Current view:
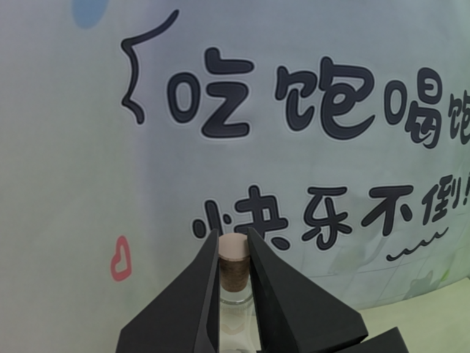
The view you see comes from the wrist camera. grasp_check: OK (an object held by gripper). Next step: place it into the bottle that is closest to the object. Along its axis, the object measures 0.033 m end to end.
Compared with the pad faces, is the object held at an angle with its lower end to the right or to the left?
Left
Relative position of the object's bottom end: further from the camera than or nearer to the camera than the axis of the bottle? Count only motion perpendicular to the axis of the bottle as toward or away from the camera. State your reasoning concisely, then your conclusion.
Lower end at (233, 282), bottle at (233, 286)
Gap along the axis ≈ 2.0 mm
Pushed straight in, it lands at (233, 284)
Its miss has a component of 1.9 px further from the camera
Scale that way ≈ 1.17 px/mm
Offset = 1.9 / 1.17 = 1.6 mm
Answer: Further
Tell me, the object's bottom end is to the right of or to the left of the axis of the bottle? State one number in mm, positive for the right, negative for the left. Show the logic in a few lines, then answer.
Lower end at (233, 282), bottle at (233, 286)
Gap along the axis ≈ 2.0 mm
Pushed straight in, it lands at (233, 284)
Its miss has a component of 0.2 px to the left
Scale that way ≈ 1.57 px/mm
Offset = 0.2 / 1.57 = 0.1 mm
Answer: -0.1
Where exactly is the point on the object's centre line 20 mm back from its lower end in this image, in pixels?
(234, 262)
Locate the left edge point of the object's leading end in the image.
(220, 282)
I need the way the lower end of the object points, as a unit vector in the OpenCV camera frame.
[-0.02, 0.92, 0.38]
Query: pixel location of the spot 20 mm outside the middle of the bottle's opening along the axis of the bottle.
(234, 265)
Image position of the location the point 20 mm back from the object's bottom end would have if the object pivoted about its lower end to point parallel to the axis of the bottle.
(234, 261)
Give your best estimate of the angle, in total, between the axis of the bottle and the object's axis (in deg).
2°
